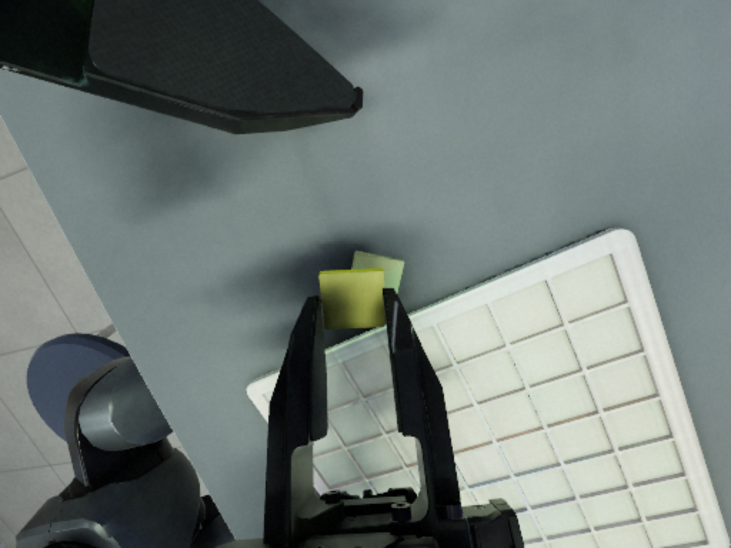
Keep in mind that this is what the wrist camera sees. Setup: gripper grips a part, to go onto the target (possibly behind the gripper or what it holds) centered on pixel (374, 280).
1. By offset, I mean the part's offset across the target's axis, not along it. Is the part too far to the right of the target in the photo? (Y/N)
N
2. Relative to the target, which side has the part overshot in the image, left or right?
Left
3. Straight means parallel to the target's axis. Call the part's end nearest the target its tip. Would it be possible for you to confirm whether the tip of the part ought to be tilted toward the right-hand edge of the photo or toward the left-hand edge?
It ought to be tilted toward the right-hand edge.
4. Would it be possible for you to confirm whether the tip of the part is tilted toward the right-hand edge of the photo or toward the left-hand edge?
It is tilted toward the left-hand edge.
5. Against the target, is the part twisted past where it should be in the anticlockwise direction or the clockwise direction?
anticlockwise
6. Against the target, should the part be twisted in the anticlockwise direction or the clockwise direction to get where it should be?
clockwise
